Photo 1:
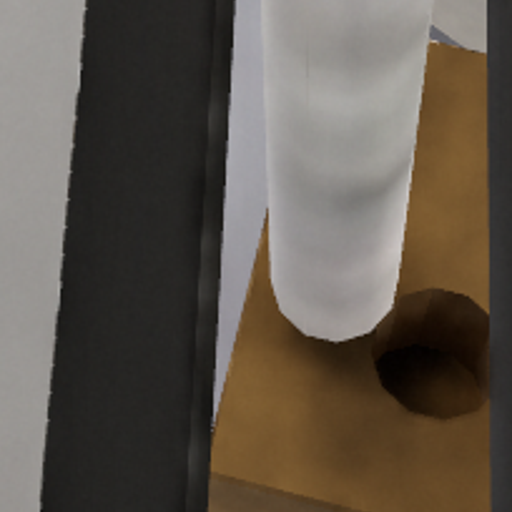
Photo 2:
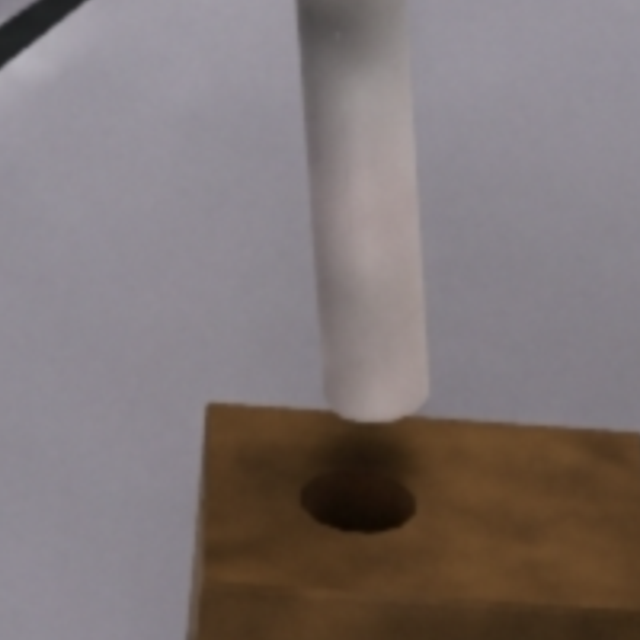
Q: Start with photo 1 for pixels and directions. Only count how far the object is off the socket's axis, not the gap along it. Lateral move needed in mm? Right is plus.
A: 7.5 mm
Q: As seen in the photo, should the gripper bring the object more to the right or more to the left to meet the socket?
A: It should bring it more to the right.
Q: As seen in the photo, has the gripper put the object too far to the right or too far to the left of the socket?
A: It has put it too far to the left.
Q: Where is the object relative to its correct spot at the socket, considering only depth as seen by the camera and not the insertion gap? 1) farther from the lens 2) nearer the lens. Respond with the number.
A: 1
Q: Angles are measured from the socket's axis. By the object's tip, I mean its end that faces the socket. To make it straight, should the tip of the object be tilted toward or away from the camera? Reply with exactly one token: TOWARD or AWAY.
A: TOWARD
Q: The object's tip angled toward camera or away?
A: away
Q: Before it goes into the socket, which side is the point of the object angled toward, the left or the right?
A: It's angled toward the right.
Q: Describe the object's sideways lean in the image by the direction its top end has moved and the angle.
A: Left, 2°
